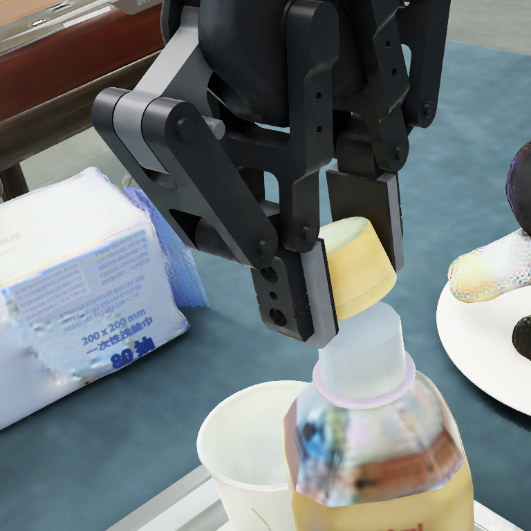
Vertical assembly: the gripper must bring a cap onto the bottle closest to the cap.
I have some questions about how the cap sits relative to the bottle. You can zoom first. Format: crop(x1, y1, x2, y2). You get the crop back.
crop(290, 220, 450, 380)
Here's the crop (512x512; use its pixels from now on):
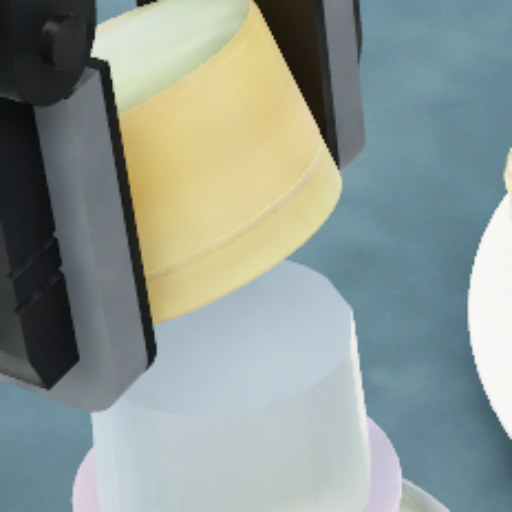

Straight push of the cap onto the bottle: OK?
No. Tilt the cap's rear end 18.3° right and 13.8° to the near side, pivoting on its leading end. Move the cap 1.4 mm right and 1.7 mm to the near side. Then push it straight on.

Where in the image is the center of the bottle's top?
[219, 332]

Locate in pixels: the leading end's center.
[194, 248]

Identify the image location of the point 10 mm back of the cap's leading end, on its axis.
[151, 162]

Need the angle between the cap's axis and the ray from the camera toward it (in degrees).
70.2°

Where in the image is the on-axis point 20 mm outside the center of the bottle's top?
[198, 166]

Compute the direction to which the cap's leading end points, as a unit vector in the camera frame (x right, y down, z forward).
[0.45, 0.85, 0.27]

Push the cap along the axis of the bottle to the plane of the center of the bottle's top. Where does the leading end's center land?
[204, 324]
